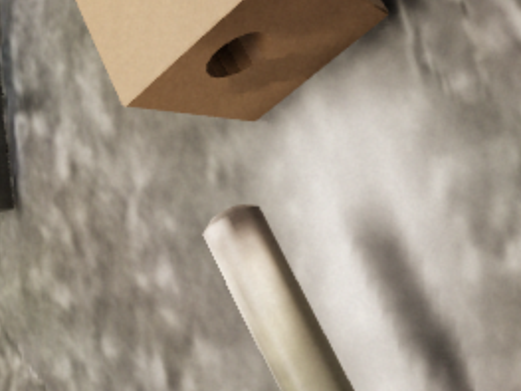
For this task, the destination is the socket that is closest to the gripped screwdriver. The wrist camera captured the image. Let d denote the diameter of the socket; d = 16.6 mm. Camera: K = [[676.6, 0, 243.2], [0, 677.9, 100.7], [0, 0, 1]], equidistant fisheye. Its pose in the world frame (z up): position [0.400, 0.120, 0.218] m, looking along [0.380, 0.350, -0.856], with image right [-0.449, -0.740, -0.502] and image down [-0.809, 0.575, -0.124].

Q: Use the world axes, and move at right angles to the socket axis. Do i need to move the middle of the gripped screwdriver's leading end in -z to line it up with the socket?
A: yes
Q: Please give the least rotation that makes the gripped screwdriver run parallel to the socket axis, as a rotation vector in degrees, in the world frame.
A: [0, 3, 2]
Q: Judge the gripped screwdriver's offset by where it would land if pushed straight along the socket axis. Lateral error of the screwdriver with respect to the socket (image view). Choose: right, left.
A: Left
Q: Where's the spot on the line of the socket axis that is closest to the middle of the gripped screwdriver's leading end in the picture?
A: (301, 164)
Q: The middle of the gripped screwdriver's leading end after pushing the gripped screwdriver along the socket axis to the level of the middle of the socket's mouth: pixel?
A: (172, 104)
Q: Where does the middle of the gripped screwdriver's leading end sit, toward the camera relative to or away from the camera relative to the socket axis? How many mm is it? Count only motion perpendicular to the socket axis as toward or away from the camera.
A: 6.5 mm away
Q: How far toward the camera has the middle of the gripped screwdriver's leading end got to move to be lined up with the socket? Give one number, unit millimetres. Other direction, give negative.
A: +6.5
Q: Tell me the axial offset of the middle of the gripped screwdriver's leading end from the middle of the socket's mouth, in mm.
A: 29.5
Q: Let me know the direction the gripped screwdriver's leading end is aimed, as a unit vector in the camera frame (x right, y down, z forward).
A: [-0.44, -0.84, 0.32]
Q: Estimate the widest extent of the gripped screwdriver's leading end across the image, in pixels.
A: 56
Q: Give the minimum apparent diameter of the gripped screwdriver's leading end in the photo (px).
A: 11
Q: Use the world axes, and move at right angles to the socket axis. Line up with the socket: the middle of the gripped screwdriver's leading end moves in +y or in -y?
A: -y
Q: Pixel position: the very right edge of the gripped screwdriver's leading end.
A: (252, 200)
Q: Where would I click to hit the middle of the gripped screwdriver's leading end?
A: (227, 212)
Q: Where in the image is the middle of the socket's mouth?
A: (239, 55)
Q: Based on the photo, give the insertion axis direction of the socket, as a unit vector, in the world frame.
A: [1.00, 0.00, 0.00]
